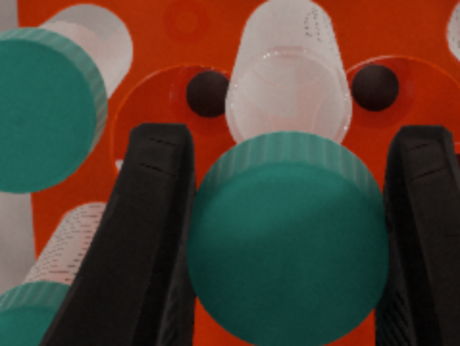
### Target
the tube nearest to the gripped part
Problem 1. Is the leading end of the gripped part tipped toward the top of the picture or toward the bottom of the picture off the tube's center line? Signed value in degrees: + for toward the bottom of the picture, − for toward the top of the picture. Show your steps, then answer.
Leading end at (288, 222)
10 mm back along its center line: (288, 258)
If it were straight, that would be at (289, 250)
The difference has a component of 8.6 px toward the bottom of the picture
At about 9.42 px/mm, that's 8.6 / 9.42 = 0.9 mm
Its rear end leans asin(0.9 / 10) = 5° that way, so its leading end points toward the top of the picture
=> -5
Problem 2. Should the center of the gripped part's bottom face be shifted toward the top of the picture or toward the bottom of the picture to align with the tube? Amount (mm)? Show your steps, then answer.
Leading end at (288, 222), tube at (288, 108)
Gap along the axis ≈ 29.2 mm
Pushed straight on, it lands at (288, 161)
Its miss has a component of 53.2 px toward the bottom of the picture
Scale that way ≈ 7.41 px/mm
Offset = 53.2 / 7.41 = 7.2 mm
=> Up, 7.2 mm
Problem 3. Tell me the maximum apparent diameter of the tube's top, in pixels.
128 px
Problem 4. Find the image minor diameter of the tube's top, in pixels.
124 px
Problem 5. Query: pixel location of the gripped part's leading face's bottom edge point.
(288, 313)
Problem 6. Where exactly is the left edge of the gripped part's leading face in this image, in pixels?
(191, 221)
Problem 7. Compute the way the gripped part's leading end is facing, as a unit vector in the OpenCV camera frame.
[0.04, -0.24, 0.97]
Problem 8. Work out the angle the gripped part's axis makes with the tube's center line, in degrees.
5 degrees
